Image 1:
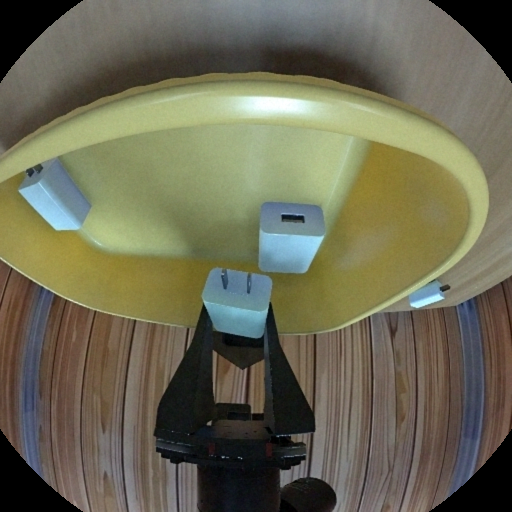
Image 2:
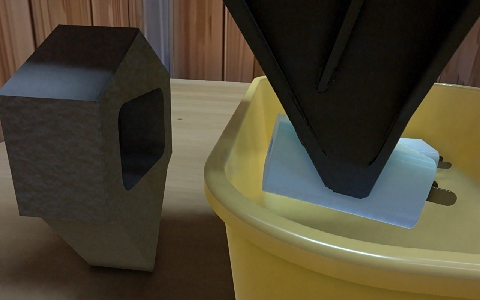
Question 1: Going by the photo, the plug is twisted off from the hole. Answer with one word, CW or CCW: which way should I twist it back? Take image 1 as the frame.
CCW
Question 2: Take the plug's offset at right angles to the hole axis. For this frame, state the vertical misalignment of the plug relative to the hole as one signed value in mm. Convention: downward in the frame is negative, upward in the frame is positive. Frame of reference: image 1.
+2.3 mm
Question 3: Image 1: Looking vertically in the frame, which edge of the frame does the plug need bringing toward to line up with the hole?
The bottom edge
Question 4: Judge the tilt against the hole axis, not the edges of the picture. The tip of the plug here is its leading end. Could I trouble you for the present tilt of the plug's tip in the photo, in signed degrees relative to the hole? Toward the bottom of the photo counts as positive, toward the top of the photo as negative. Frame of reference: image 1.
+10°
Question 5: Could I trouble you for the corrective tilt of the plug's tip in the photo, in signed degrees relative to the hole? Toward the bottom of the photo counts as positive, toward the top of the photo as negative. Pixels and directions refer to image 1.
-10°
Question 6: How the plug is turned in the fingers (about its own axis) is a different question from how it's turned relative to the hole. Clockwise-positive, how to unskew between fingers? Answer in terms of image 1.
-10°
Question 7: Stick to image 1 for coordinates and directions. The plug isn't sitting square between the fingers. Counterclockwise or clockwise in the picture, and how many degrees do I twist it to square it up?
Counterclockwise, 10°
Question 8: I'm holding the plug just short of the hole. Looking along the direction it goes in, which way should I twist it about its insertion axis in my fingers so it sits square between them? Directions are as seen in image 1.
Counterclockwise
